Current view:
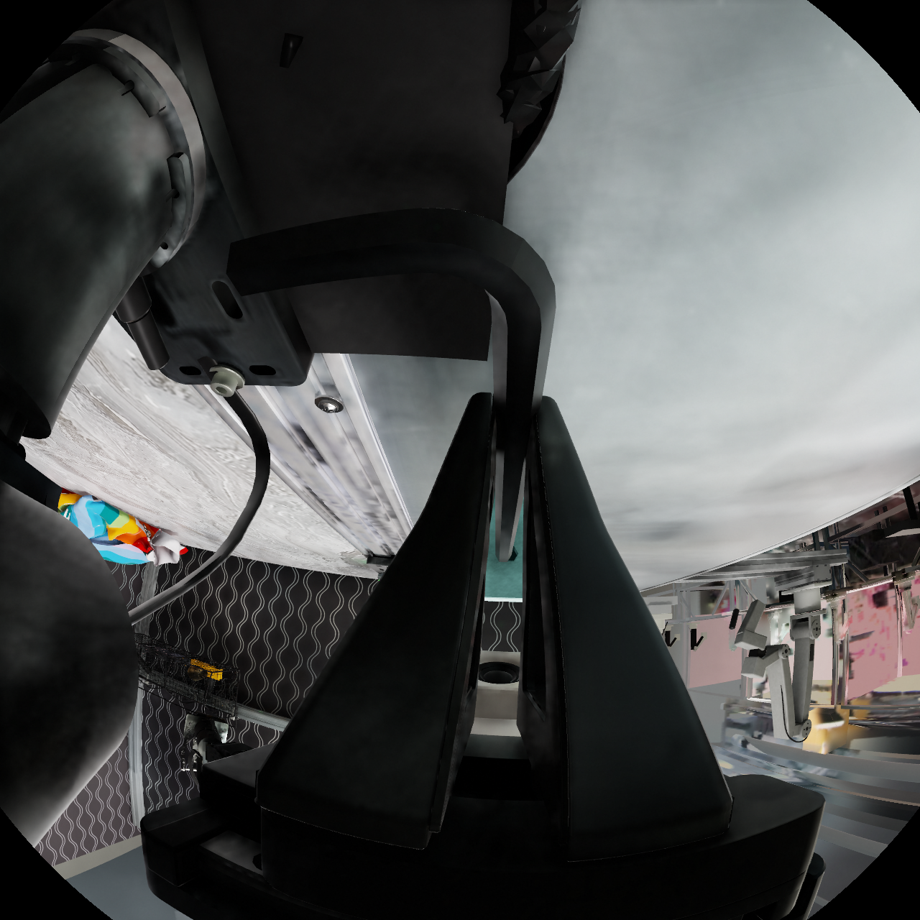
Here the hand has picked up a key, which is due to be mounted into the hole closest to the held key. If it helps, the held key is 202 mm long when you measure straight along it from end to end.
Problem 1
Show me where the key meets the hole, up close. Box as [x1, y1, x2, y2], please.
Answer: [440, 510, 540, 610]
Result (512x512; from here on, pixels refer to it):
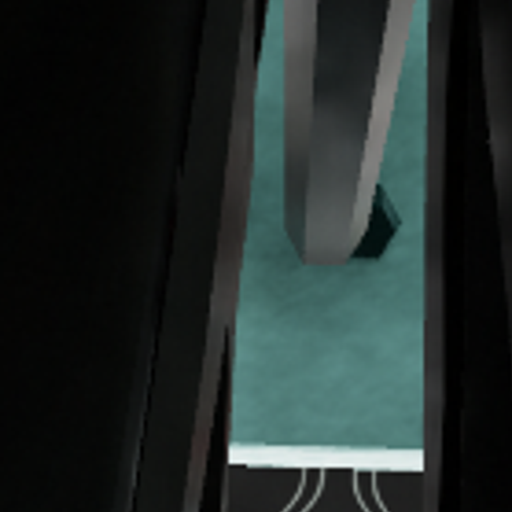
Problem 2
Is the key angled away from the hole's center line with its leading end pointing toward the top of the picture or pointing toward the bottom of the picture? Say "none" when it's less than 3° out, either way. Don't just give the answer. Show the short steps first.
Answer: Leading end at (325, 230)
50 mm back along its center line: (334, 128)
If it were straight, that would be at (301, 121)
The difference has a component of 8.3 px toward the bottom of the picture
At about 11.01 px/mm, that's 8.3 / 11.01 = 0.8 mm
Its rear end leans asin(0.8 / 50) = 1° that way, so its leading end points toward the top of the picture
=> none
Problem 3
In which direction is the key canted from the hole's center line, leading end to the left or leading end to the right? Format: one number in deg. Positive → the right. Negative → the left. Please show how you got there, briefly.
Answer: Leading end at (325, 230)
50 mm back along its center line: (334, 128)
If it were straight, that would be at (301, 121)
The difference has a component of 32.8 px to the right
At about 11.39 px/mm, that's 32.8 / 11.39 = 2.9 mm
Its rear end leans asin(2.9 / 50) = 3° that way, so its leading end points to the left
=> -3
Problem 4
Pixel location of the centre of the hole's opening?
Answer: (358, 221)
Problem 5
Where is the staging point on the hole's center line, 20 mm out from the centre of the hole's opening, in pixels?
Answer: (353, 183)
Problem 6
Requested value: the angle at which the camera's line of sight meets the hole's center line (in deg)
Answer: 11°
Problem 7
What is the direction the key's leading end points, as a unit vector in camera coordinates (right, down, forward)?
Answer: [0.09, 0.41, 0.91]
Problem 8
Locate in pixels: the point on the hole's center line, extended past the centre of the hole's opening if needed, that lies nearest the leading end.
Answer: (357, 218)
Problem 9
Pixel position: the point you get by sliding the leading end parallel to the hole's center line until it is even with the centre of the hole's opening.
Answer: (325, 232)
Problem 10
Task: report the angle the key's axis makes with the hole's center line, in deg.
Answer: 3°
